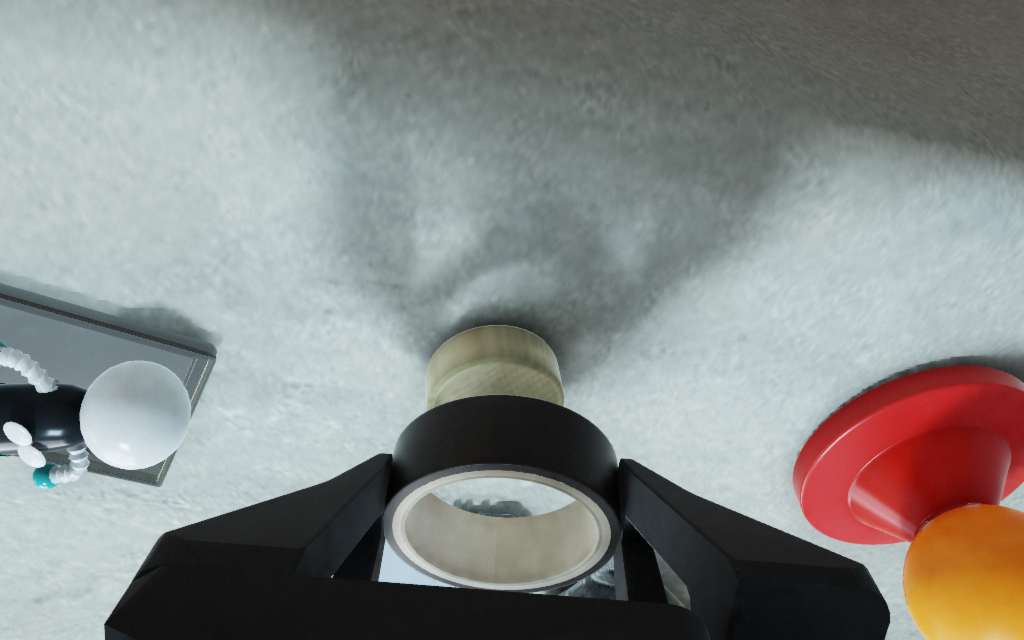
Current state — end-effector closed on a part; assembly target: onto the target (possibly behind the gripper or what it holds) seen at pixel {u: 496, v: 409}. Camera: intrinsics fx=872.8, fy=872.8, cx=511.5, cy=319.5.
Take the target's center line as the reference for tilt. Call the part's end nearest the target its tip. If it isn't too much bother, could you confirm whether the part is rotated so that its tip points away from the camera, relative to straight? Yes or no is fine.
No
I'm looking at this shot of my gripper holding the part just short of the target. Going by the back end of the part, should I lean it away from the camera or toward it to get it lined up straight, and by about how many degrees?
Toward the camera, 3°
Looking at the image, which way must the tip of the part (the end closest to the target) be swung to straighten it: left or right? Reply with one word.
left
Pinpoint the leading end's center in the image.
x=504, y=467
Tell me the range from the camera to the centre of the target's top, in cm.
20.4 cm
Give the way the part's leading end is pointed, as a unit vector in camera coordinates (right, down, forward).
[0.04, -0.70, 0.72]
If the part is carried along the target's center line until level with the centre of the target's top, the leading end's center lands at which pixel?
x=497, y=410
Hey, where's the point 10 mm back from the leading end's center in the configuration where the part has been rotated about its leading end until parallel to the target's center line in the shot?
x=509, y=504
